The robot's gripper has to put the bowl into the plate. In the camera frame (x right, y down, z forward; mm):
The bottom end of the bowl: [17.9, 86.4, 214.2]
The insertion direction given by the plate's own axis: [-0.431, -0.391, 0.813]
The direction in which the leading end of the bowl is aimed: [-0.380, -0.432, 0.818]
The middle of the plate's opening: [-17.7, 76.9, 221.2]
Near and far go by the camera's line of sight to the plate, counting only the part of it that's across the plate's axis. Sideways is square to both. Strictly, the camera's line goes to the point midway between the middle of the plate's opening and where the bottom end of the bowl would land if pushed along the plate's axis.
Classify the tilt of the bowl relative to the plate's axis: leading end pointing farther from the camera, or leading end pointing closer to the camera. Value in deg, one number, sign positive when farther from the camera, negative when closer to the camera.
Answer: -1
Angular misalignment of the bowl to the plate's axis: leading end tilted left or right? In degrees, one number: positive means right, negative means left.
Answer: 4
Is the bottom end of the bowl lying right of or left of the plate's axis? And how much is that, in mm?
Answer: Right, 23.5 mm
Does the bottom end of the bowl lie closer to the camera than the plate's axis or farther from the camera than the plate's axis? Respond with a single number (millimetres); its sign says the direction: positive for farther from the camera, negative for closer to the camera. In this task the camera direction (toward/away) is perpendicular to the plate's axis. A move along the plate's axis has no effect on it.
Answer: 15.6
